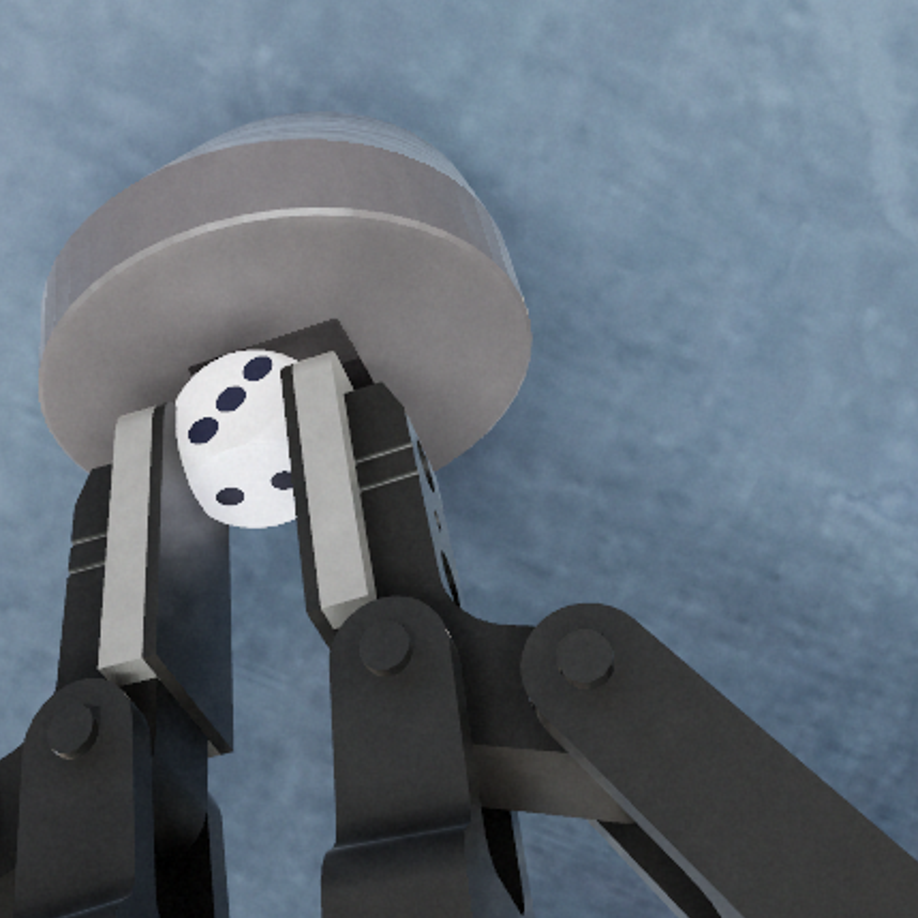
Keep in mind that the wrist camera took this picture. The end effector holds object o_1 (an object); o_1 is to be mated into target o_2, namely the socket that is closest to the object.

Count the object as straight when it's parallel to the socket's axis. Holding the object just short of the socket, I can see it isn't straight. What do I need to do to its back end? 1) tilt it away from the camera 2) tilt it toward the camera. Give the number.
1
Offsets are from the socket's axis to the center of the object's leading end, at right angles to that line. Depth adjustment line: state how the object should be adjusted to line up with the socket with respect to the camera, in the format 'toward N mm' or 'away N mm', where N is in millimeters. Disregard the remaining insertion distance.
away 7 mm
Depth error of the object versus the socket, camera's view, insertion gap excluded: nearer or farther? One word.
nearer
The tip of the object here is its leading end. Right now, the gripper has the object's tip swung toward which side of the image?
Right
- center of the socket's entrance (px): (289, 386)
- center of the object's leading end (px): (253, 391)
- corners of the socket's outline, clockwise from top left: (185, 367), (337, 317), (386, 404), (246, 449)
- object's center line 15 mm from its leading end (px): (257, 479)
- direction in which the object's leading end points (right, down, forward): [-0.05, -0.61, 0.79]
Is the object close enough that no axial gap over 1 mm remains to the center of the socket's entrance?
no
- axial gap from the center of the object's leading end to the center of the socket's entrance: 5 mm
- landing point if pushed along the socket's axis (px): (249, 362)
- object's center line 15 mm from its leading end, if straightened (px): (264, 486)
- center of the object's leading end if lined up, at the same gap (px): (293, 415)
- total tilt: 7°
